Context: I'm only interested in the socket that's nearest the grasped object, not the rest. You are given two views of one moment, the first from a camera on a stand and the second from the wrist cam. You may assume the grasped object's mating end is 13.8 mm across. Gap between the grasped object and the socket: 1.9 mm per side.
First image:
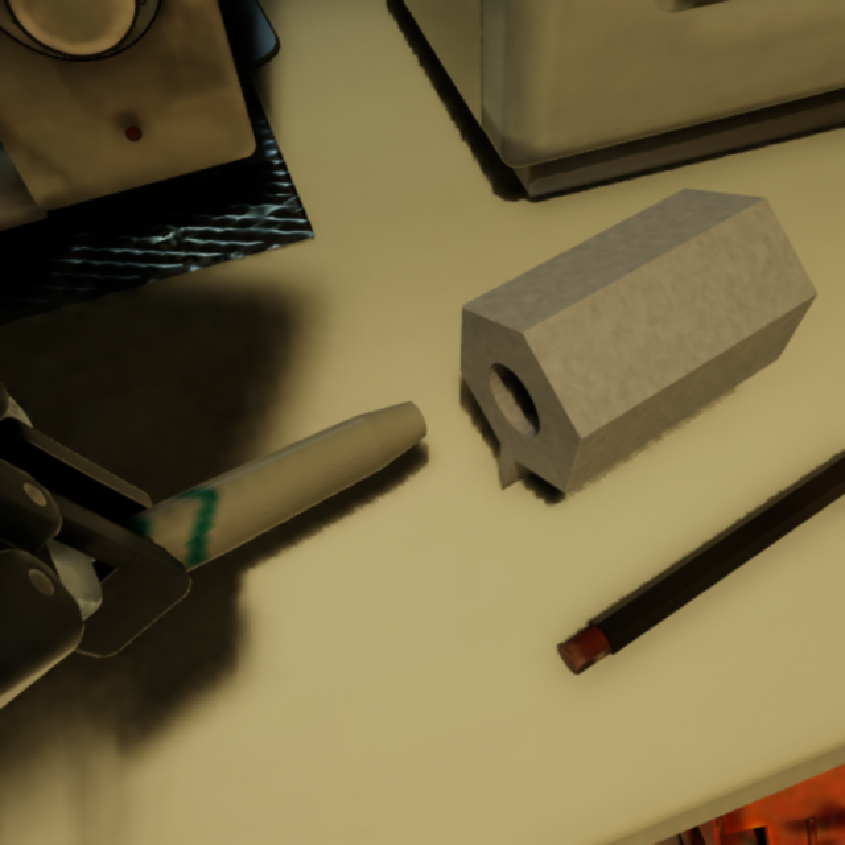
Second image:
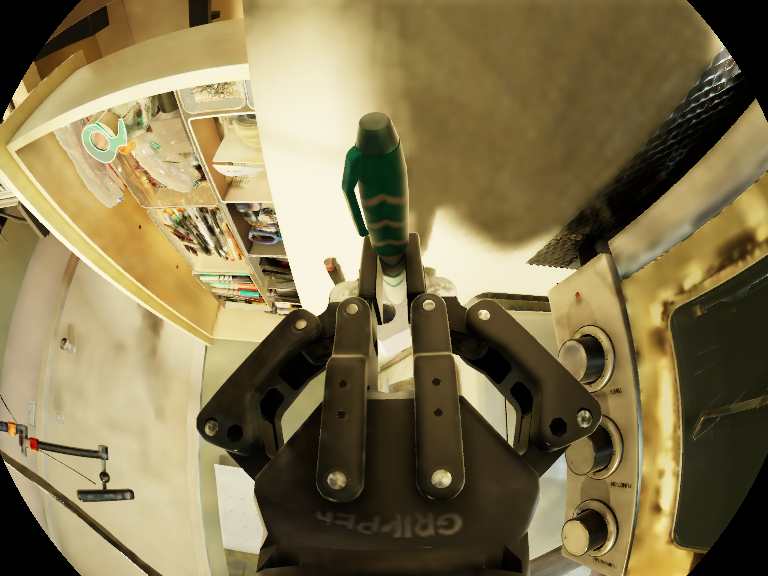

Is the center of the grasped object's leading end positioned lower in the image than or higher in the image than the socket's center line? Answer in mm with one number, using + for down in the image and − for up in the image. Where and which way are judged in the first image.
-6.8

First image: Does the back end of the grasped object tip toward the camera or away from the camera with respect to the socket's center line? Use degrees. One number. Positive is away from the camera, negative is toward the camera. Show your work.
If it were straight, the grasped object would be seen about 74° from end-on
It's seen about 71° from end-on
Its back end leans 74 - 71 = 3° toward the camera, so its leading end points away from the camera
So: -3

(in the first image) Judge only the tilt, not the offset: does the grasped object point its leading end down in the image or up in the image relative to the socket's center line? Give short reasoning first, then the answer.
Leading end at (417, 418)
50 mm back along its center line: (198, 525)
If it were straight, that would be at (205, 538)
The difference has a component of 14.1 px up in the image
At about 5.11 px/mm, that's 14.1 / 5.11 = 2.8 mm
Its back end leans asin(2.8 / 50) = 3° that way, so its leading end points down in the image
So: down

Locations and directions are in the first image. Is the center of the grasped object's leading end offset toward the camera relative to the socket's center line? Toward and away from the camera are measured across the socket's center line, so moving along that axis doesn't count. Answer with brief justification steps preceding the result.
The first image: leading end at (417, 418), socket at (513, 400)
The second image: leading end at (396, 298), socket at (383, 312)
Let g be the gap along the axis, d the offset away from the first image's camera, and s the offset downward in the first image
s ≈ -6.8 mm
In the first image it looks 19.7 mm out along the axis: 0.92 g + 0.39 d + 0.01 s = 19.7
In the second image it looks 11.1 mm across the axis (right is positive): 0.73 d - 0.68 s = 11.1
Solving: g = 17.7 mm, d = 8.9 mm
So: no
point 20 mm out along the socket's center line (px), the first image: (434, 446)
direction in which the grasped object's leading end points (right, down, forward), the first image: [0.85, -0.42, 0.34]
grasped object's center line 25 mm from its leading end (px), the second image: (395, 286)
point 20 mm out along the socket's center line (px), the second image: (381, 302)
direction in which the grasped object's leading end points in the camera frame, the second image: [0.08, 0.32, 0.94]
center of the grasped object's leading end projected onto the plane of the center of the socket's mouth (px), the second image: (397, 307)
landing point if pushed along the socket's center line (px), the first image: (484, 380)
